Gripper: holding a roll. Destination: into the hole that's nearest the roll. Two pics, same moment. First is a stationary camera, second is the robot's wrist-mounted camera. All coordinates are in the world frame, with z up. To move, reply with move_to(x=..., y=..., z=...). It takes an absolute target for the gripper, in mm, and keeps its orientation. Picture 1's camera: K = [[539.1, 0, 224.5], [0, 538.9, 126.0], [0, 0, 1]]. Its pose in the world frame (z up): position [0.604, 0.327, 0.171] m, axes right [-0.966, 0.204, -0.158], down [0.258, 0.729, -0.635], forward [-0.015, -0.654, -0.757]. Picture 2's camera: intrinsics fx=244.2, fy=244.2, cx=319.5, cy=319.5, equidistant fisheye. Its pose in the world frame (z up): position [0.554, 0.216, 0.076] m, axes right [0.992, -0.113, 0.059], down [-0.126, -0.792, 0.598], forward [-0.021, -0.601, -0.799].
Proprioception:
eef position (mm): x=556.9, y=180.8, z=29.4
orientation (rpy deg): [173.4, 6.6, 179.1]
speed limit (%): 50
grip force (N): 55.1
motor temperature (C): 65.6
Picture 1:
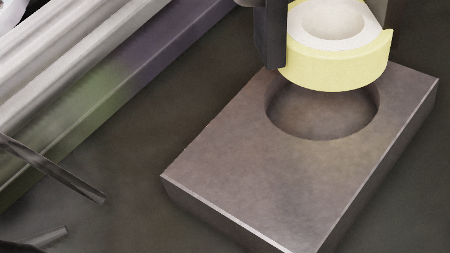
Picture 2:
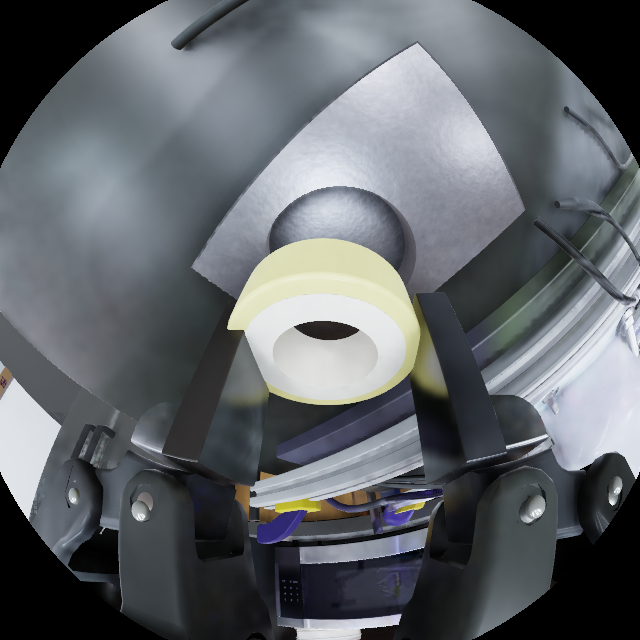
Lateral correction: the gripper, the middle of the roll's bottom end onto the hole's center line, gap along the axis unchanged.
move_to(x=563.6, y=188.9, z=29.4)
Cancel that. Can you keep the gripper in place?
move_to(x=556.9, y=180.8, z=29.4)
